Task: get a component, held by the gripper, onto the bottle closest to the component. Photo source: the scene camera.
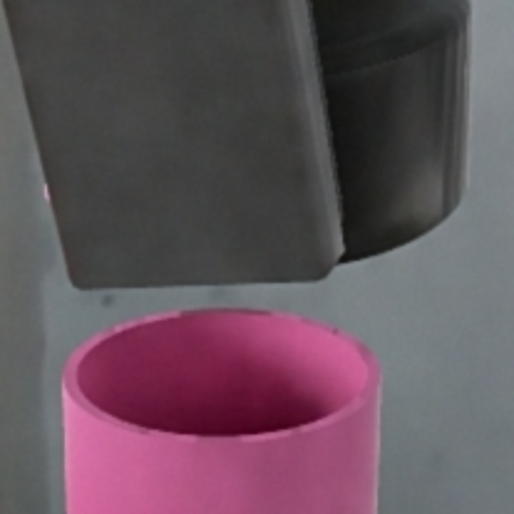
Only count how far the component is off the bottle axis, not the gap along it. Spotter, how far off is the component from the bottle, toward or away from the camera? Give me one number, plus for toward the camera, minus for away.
+1.2 mm
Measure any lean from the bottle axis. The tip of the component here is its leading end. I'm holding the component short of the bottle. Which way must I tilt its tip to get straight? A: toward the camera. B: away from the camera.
A
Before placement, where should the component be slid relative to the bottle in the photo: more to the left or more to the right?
It should be slid more to the left.
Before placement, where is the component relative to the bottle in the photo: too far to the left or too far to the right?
It's too far to the right.
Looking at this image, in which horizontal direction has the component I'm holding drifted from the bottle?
To the right.
